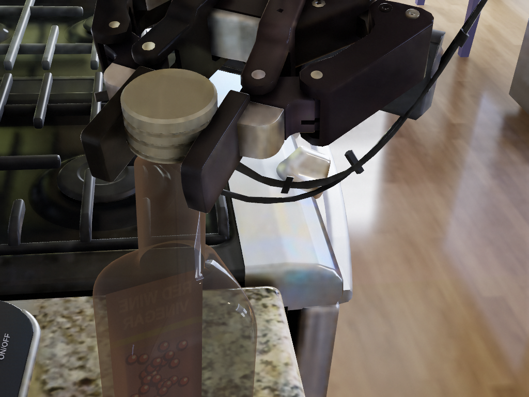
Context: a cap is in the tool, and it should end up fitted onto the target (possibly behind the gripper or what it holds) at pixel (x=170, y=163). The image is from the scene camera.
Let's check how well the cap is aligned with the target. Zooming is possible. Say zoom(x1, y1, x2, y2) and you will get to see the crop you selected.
zoom(80, 50, 250, 220)
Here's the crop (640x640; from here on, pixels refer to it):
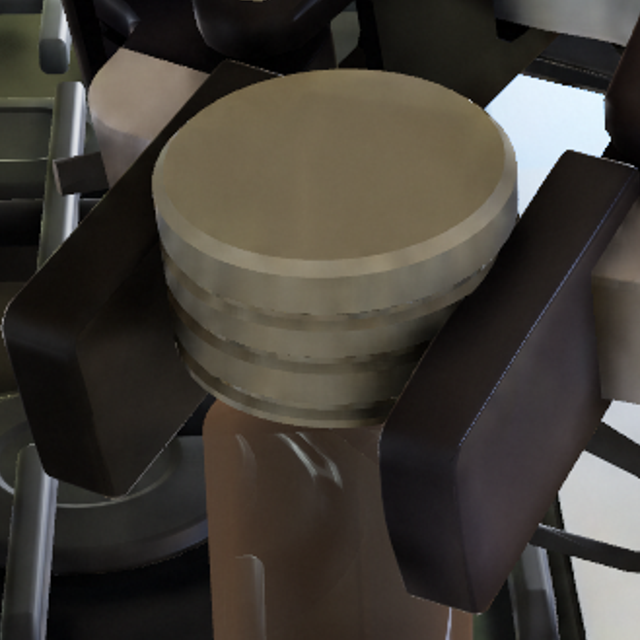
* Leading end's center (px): [349, 319]
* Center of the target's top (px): [339, 426]
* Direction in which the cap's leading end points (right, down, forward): [-0.01, 0.74, 0.67]
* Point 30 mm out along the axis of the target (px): [333, 127]
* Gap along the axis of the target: 1.22 cm
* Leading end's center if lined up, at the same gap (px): [337, 309]
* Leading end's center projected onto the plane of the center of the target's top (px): [351, 437]
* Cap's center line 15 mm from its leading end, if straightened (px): [346, 166]

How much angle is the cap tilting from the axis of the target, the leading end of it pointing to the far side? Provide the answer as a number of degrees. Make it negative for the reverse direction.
8

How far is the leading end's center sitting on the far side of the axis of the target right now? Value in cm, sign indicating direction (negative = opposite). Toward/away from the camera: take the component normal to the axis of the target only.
-0.20

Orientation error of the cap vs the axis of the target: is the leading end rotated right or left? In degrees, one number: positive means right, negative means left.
3

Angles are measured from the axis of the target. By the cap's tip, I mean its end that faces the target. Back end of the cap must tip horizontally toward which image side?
Right
